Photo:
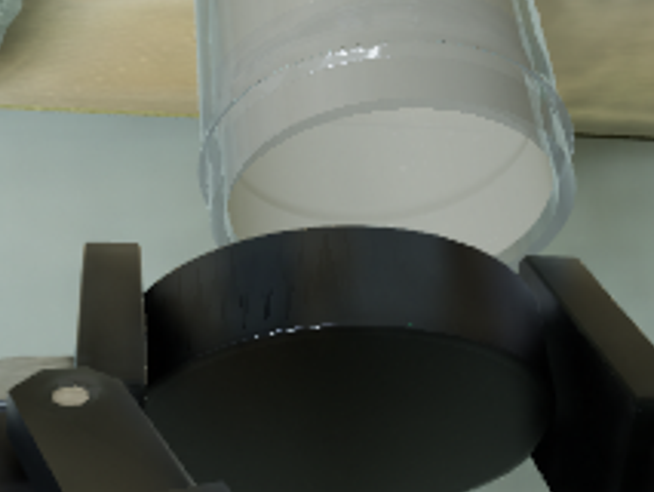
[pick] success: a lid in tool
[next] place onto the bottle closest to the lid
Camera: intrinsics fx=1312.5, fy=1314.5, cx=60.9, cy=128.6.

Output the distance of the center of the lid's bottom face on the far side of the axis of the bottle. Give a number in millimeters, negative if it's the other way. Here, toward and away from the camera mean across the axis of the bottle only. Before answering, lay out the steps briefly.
Leading end at (325, 340), bottle at (388, 213)
Gap along the axis ≈ 15.4 mm
Pushed straight on, it lands at (314, 238)
Its miss has a component of 15.8 px further from the camera
Scale that way ≈ 4.43 px/mm
Offset = 15.8 / 4.43 = 3.6 mm
Final answer: 3.6

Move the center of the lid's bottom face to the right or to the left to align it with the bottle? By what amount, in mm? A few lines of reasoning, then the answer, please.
Leading end at (325, 340), bottle at (388, 213)
Gap along the axis ≈ 15.4 mm
Pushed straight on, it lands at (314, 238)
Its miss has a component of 77.1 px to the left
Scale that way ≈ 7.88 px/mm
Offset = 77.1 / 7.88 = 9.8 mm
Final answer: 9.8 mm right
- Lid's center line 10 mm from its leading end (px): (333, 414)
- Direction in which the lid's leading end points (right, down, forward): [0.03, -0.78, 0.63]
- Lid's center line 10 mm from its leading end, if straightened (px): (333, 414)
